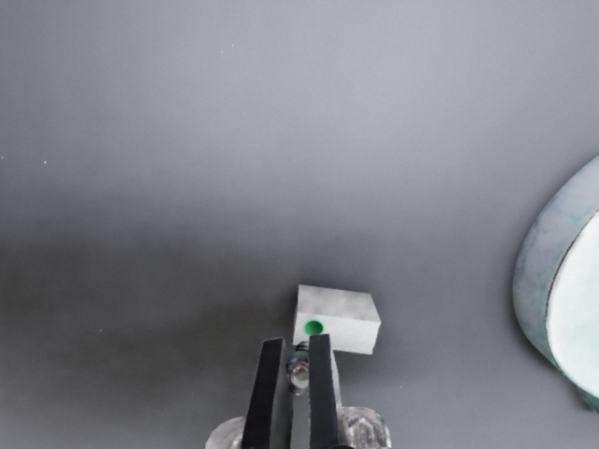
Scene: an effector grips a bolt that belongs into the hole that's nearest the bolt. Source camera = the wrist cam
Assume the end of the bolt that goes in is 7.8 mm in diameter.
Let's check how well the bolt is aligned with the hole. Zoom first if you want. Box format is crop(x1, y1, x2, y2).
crop(230, 299, 380, 449)
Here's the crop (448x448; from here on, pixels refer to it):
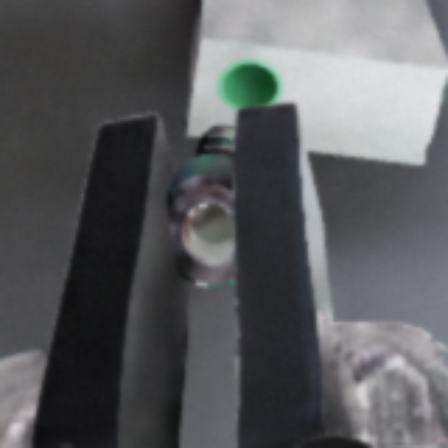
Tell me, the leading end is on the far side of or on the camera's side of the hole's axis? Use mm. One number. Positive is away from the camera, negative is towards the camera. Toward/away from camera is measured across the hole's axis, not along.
+3
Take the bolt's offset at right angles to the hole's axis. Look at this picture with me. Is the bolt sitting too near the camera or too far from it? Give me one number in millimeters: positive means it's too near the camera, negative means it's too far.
-3 mm
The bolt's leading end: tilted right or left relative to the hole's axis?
right
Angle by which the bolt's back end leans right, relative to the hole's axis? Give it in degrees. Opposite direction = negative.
-3
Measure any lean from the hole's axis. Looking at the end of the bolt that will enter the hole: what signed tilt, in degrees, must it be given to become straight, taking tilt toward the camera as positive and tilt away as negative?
23°
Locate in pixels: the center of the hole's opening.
(250, 86)
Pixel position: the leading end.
(224, 152)
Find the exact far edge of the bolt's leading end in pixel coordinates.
(224, 180)
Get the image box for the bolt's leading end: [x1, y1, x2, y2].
[197, 124, 251, 180]
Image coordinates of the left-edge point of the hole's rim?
(222, 86)
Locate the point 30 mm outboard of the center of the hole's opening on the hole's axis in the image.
(254, 259)
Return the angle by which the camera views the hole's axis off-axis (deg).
40°
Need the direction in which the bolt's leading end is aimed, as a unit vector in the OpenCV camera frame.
[0.09, 0.07, 0.99]
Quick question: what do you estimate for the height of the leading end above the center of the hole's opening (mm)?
10 mm
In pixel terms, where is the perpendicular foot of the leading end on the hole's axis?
(251, 133)
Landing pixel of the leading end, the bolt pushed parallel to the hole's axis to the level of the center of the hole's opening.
(225, 104)
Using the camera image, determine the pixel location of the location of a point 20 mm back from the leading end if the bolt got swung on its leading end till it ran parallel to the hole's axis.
(222, 278)
